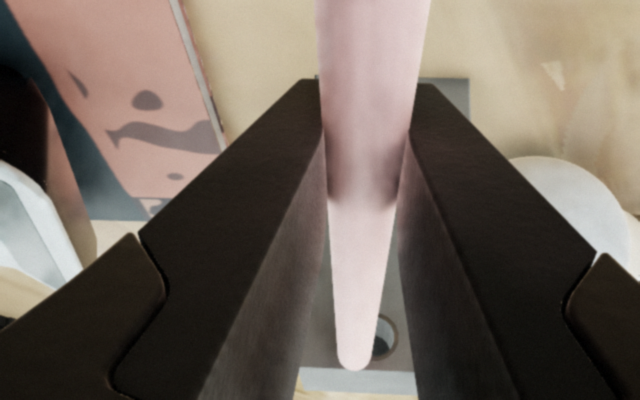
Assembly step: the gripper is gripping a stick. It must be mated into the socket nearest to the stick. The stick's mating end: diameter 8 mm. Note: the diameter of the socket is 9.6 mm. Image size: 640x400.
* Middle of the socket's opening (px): (374, 336)
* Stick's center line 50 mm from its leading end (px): (357, 300)
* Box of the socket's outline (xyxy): [354, 317, 393, 356]
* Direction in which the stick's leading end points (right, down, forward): [0.03, 0.39, 0.92]
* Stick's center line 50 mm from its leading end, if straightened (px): (356, 299)
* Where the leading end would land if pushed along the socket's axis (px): (354, 357)

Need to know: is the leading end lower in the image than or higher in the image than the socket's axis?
Lower

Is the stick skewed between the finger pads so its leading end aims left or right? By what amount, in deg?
0°

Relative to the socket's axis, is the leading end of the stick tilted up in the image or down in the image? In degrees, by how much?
0°

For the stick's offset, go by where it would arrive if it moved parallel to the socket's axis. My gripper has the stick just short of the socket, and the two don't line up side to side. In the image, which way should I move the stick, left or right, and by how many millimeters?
Right, 4.9 mm

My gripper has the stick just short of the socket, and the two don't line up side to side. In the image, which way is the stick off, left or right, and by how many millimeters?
Left, 4.9 mm
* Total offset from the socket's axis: 7.0 mm
